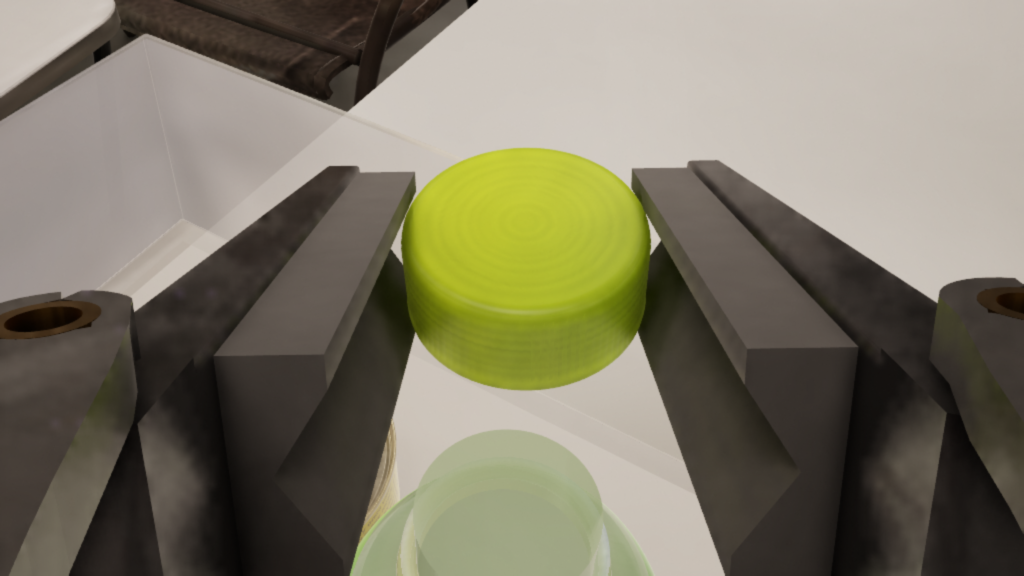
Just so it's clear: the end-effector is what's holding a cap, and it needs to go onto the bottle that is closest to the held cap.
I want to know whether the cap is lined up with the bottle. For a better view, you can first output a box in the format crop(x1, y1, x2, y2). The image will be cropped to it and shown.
crop(210, 86, 700, 576)
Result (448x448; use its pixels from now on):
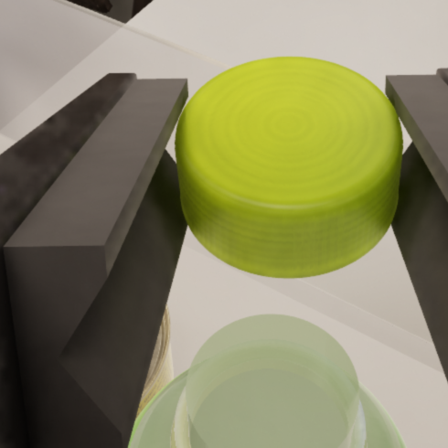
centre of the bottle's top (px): (272, 387)
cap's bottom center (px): (289, 190)
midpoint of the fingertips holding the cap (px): (287, 140)
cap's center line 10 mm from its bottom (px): (288, 140)
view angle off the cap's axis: 41.4°
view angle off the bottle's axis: 27.8°
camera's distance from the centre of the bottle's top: 12.3 cm
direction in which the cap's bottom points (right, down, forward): [0.02, 0.67, 0.74]
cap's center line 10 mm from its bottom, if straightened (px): (292, 140)
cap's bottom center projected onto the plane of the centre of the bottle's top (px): (281, 284)
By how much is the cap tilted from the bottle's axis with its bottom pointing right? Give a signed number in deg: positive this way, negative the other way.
+3.3
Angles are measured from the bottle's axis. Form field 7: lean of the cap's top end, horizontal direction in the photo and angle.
Left, 3.3°
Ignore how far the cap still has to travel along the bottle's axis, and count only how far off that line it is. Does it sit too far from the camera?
Yes.
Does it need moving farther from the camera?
No.
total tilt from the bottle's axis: 3.3°
